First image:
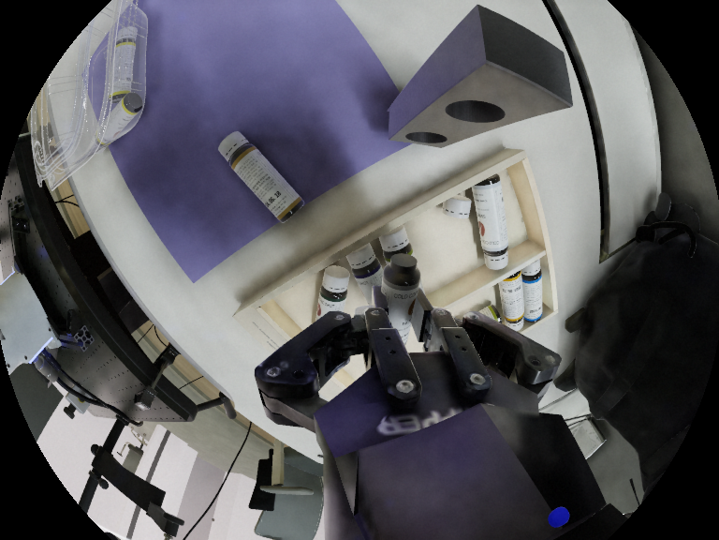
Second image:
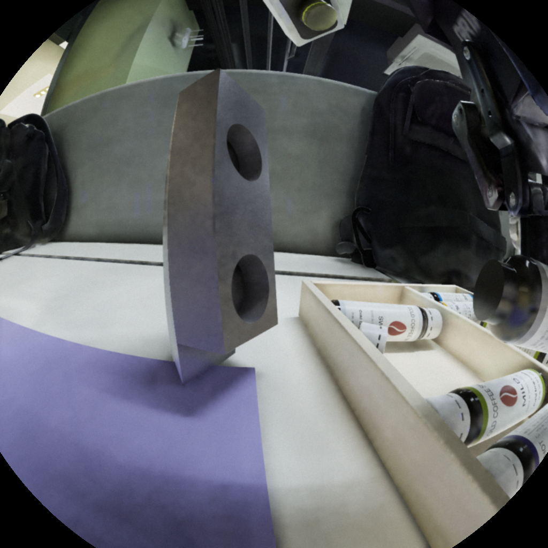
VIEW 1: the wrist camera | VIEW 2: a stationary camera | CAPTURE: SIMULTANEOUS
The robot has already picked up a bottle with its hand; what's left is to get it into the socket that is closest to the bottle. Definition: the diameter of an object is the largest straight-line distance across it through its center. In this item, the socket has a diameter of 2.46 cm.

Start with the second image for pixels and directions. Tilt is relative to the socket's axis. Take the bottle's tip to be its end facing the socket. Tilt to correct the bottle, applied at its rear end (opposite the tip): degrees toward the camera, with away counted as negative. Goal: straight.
5°
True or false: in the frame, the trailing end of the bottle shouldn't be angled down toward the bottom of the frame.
True
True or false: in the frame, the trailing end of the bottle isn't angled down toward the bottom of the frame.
False
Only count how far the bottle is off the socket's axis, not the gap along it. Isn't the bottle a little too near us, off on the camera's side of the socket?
Yes
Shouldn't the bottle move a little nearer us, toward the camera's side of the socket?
No
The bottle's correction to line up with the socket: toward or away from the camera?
Away
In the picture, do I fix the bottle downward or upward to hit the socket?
Fix it upward in the picture.
